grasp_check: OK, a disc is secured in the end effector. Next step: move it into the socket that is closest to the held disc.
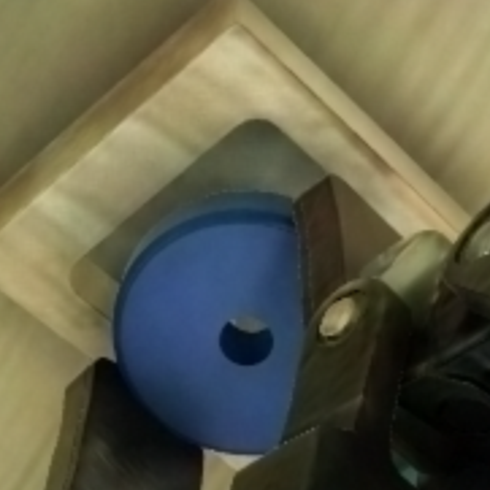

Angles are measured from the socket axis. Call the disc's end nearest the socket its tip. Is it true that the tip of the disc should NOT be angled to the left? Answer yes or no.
no
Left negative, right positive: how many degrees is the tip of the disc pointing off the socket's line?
7.4°
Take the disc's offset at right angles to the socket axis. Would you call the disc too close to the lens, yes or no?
No
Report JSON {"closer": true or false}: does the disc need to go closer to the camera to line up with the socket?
{"closer": true}
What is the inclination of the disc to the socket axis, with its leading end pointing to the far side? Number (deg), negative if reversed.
10.3
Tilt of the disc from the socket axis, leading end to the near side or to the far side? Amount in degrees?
far side, 10.3°
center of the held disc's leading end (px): (251, 308)
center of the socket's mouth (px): (248, 276)
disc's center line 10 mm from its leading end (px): (246, 340)
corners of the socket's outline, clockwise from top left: (57, 278), (258, 107), (434, 273), (239, 423)
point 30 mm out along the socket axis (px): (265, 406)
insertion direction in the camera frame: [-0.09, -0.49, 0.87]
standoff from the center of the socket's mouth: 6.0 mm
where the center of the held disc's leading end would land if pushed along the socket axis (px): (248, 284)
